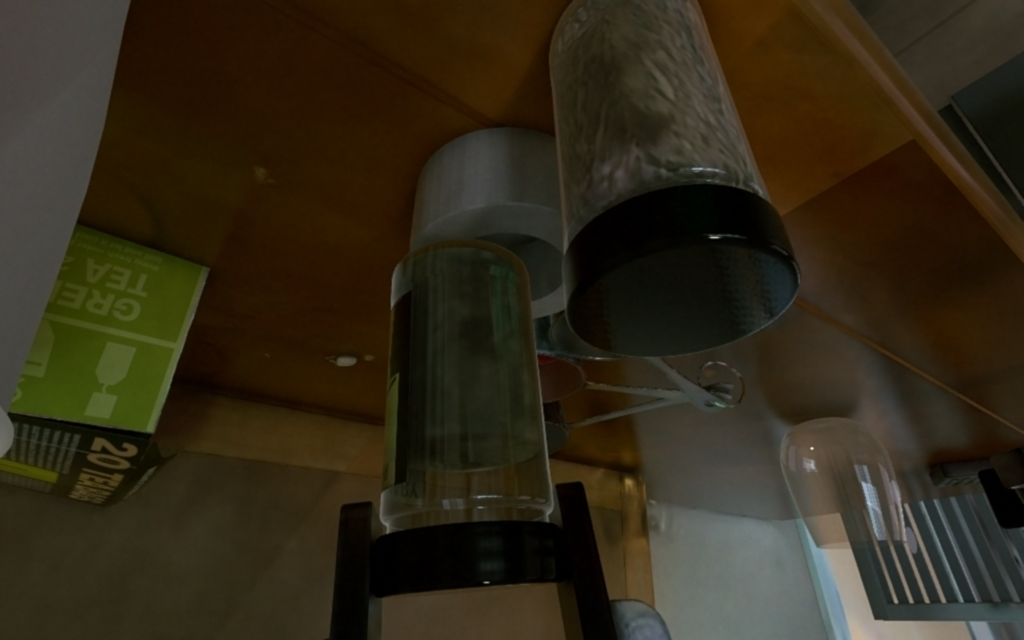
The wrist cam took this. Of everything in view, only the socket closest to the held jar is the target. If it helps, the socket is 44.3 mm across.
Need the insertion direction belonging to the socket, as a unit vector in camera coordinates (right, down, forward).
[-0.01, -0.86, 0.51]
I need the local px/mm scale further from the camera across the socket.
1.6
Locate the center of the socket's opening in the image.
(507, 272)
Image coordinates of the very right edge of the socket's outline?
(567, 274)
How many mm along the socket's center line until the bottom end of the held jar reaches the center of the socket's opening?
13.5 mm
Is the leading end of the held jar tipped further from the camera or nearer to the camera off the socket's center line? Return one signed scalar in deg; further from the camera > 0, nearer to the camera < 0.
-0.8
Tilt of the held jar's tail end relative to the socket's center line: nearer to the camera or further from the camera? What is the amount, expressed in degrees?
Further, 0.8 deg
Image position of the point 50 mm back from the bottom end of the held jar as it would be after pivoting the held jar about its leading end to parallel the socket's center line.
(453, 427)
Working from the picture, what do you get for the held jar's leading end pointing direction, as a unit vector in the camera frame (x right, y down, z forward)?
[-0.07, -0.87, 0.49]
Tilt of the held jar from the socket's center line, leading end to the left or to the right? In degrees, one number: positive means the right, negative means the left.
-3.8
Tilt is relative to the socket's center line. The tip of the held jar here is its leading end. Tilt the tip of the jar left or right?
Right
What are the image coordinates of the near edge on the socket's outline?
(510, 232)
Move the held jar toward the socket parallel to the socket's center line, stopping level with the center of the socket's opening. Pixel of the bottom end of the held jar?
(463, 245)
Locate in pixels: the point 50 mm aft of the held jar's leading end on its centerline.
(465, 427)
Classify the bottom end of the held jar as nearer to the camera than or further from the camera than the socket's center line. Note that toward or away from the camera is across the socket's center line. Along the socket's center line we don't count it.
Nearer
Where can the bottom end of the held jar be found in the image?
(461, 278)
